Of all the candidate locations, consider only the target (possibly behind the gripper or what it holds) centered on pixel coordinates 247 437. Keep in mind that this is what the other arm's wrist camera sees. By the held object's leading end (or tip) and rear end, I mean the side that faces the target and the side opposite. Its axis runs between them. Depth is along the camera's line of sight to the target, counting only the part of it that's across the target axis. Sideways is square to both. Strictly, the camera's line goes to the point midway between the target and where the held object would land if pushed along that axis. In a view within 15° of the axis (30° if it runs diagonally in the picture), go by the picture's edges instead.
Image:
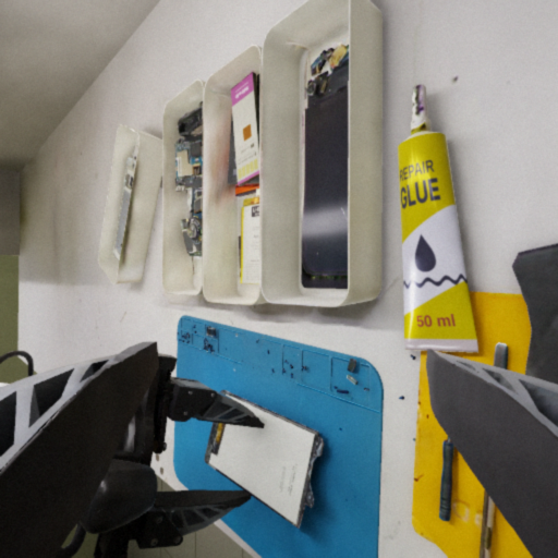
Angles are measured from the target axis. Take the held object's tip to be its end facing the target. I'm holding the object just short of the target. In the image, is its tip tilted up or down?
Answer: Down

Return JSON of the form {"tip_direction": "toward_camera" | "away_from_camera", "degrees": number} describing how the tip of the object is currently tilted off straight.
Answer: {"tip_direction": "away_from_camera", "degrees": 8}

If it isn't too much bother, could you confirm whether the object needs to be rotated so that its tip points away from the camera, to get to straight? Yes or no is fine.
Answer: No

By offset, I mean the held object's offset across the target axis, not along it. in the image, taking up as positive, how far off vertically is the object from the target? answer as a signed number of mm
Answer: -9.3 mm

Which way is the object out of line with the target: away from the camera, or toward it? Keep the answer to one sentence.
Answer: It is out of line toward the camera.
